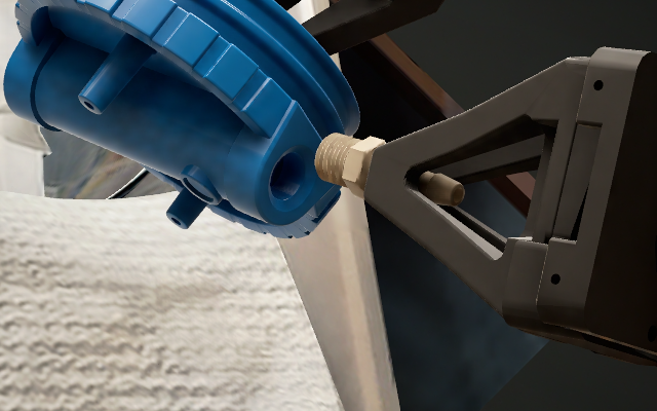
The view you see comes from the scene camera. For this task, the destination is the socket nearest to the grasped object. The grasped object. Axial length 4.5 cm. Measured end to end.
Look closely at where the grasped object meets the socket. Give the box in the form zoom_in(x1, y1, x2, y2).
zoom_in(190, 0, 490, 300)
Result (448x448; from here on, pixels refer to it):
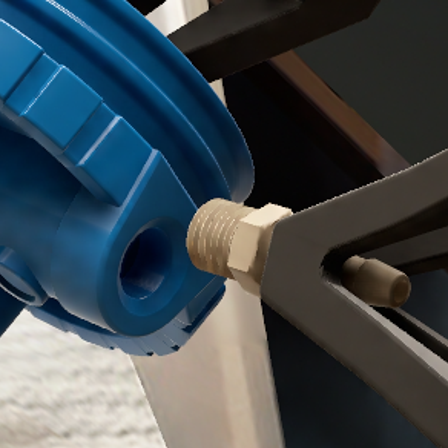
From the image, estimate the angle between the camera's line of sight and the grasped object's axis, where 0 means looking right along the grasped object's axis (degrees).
51°
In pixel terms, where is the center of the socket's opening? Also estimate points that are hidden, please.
(153, 266)
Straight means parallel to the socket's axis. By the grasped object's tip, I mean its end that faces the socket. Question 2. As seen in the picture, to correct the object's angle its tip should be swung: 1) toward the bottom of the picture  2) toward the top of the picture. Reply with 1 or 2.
2
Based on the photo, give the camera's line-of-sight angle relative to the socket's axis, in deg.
50°
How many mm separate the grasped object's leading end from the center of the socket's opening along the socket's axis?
15 mm
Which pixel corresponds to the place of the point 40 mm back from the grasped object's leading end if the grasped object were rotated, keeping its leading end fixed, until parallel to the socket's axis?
(375, 299)
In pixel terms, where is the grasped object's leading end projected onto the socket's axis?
(211, 289)
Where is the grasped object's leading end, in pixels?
(209, 233)
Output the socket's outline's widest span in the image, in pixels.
94 px
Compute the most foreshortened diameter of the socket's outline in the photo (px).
60 px
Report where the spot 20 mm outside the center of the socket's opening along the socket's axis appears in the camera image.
(232, 298)
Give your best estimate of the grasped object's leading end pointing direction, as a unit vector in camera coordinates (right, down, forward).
[-0.74, -0.24, 0.63]
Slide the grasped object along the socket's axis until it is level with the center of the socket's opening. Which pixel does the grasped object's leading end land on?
(151, 210)
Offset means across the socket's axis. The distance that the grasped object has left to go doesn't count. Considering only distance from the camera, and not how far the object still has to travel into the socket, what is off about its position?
It is too close to the camera
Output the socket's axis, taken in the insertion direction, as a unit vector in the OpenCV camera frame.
[-0.72, -0.30, 0.63]
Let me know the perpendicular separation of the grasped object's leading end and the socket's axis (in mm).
11 mm
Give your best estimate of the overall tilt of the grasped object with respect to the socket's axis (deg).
4°
